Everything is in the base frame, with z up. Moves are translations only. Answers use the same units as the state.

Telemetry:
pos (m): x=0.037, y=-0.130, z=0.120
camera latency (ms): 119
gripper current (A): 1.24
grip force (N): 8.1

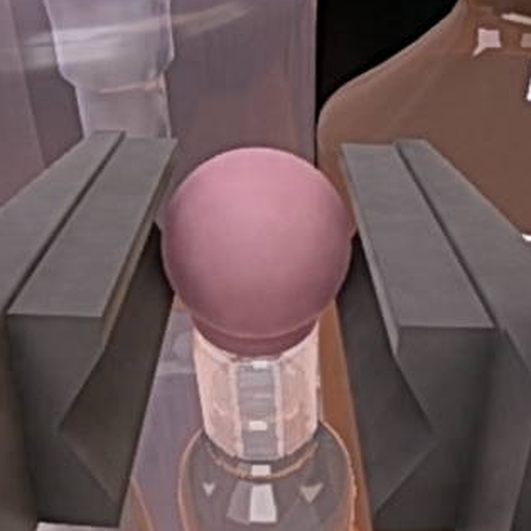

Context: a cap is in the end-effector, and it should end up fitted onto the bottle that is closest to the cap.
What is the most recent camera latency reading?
119 ms
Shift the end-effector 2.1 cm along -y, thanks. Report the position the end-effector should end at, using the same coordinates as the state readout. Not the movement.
x=0.037, y=-0.151, z=0.120
